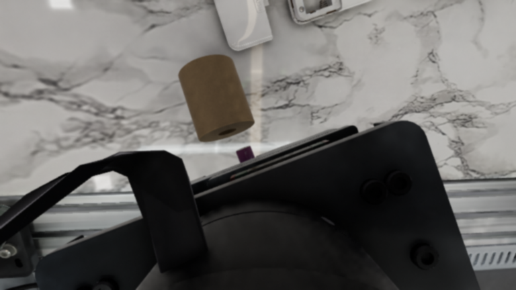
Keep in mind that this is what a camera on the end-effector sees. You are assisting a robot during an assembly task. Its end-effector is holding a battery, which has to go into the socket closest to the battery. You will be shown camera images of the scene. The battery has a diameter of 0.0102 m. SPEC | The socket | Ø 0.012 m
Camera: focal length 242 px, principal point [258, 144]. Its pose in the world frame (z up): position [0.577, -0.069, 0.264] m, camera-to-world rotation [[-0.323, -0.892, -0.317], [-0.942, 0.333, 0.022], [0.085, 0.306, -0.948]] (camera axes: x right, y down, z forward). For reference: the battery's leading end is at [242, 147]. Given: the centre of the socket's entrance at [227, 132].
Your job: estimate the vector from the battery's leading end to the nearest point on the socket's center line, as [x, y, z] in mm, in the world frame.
[-0.5, 6.2, -1.1]

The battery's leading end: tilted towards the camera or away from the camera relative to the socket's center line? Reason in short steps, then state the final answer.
If it were straight, the battery would be seen about 83° from end-on
It's seen about 94° from end-on
Its tail end leans 94 - 83 = 11° away from the camera, so its leading end points towards the camera
So: towards

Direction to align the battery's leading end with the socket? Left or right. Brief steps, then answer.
Leading end at [242, 147], socket at [227, 132]
Gap along the axis ≈ 13.3 mm
Pushed straight in, it lands at [236, 128]
Its miss has a component of 9.3 px right
Scale that way ≈ 1.55 px/mm
Offset = 9.3 / 1.55 = 6.0 mm
So: left

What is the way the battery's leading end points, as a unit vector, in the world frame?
[0.97, 0.03, -0.24]

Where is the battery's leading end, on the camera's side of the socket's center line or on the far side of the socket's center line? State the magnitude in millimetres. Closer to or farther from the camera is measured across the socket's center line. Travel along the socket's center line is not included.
Can't tell exactly from this view: probably between 10.0 mm to the camera's side and 3.0 mm to the far side. I'd look again from closer, or from another side.

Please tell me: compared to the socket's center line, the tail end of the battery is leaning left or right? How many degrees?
right, 3 degrees

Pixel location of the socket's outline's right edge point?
[236, 129]

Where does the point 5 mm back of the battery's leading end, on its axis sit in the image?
[245, 155]

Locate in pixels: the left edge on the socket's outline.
[218, 134]

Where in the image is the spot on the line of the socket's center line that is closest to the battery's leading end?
[233, 151]
